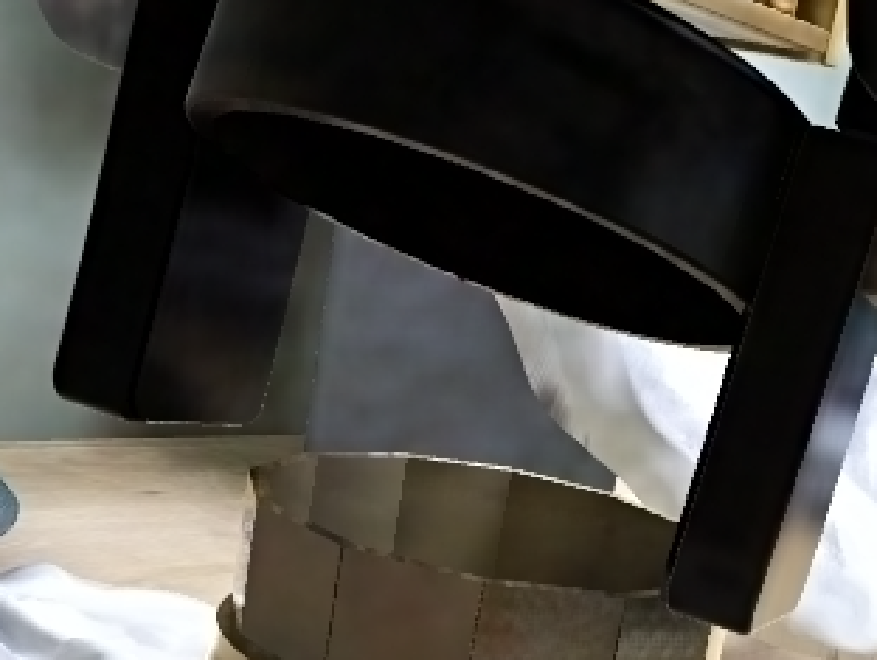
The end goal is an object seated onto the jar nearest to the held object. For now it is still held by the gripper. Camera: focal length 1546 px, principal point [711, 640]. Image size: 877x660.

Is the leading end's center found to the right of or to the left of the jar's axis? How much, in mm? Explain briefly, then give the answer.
Leading end at [486, 247], jar at [500, 516]
Gap along the axis ≈ 22.5 mm
Pushed straight on, it lands at [440, 516]
Its miss has a component of 58.7 px to the left
Scale that way ≈ 11.85 px/mm
Offset = 58.7 / 11.85 = 5.0 mm
Answer: Left, 5.0 mm
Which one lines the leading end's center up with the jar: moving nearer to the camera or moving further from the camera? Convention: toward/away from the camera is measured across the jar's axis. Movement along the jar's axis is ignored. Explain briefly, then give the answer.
Leading end at [486, 247], jar at [500, 516]
Gap along the axis ≈ 22.5 mm
Pushed straight on, it lands at [440, 516]
Its miss has a component of 10.4 px nearer to the camera
Scale that way ≈ 2.78 px/mm
Offset = 10.4 / 2.78 = 3.7 mm
Answer: Further
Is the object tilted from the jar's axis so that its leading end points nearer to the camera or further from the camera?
Nearer
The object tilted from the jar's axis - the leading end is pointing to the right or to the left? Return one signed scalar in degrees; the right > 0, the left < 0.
-9
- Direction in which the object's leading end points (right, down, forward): [-0.32, 0.95, 0.03]
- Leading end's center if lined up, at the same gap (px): [547, 257]
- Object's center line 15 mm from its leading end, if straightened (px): [519, 52]
